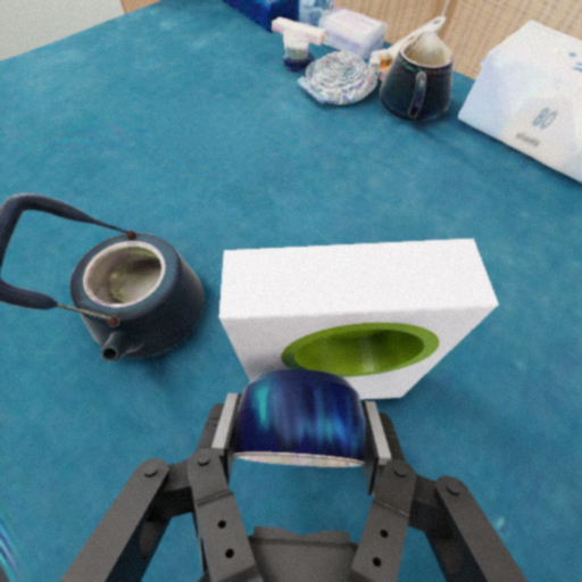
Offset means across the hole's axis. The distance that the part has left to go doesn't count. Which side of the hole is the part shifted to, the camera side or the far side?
The far side, 6.4 mm.
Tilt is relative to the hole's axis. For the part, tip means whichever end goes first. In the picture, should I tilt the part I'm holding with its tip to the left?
Yes
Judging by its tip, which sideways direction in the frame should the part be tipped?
Left
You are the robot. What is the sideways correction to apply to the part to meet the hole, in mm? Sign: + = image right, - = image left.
+30.1 mm
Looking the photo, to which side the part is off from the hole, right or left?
Left
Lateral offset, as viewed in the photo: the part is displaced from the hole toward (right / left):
Left
